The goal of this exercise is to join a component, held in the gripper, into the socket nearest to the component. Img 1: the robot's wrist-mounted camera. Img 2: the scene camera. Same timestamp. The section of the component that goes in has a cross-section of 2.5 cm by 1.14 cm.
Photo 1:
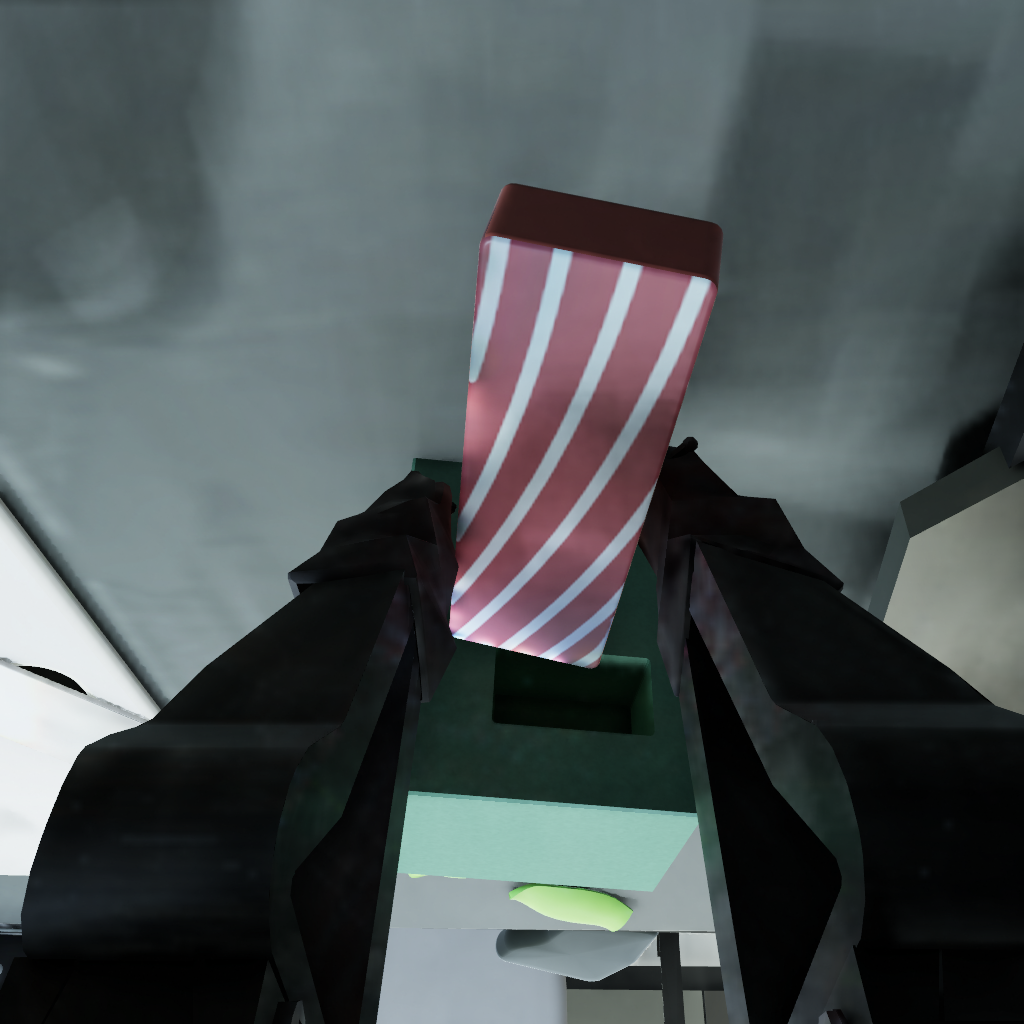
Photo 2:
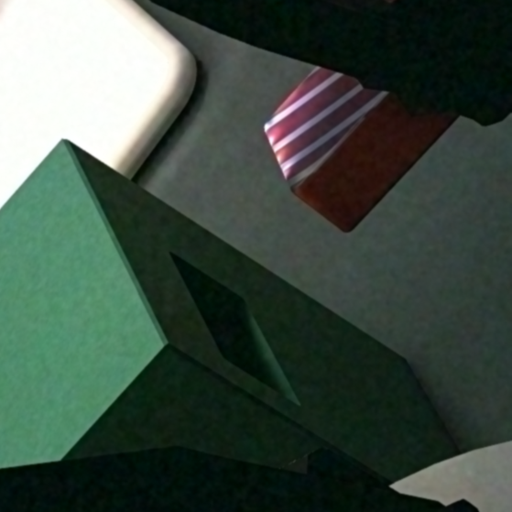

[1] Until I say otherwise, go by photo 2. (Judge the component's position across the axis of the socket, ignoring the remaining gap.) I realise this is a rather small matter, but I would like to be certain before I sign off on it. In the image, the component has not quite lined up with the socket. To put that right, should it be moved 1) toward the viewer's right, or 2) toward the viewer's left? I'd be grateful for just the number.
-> 1
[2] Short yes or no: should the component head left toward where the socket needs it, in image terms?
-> No
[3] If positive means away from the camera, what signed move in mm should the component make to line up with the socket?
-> -8 mm
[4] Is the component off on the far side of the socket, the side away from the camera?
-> Yes
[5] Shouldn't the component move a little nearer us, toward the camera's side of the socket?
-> Yes
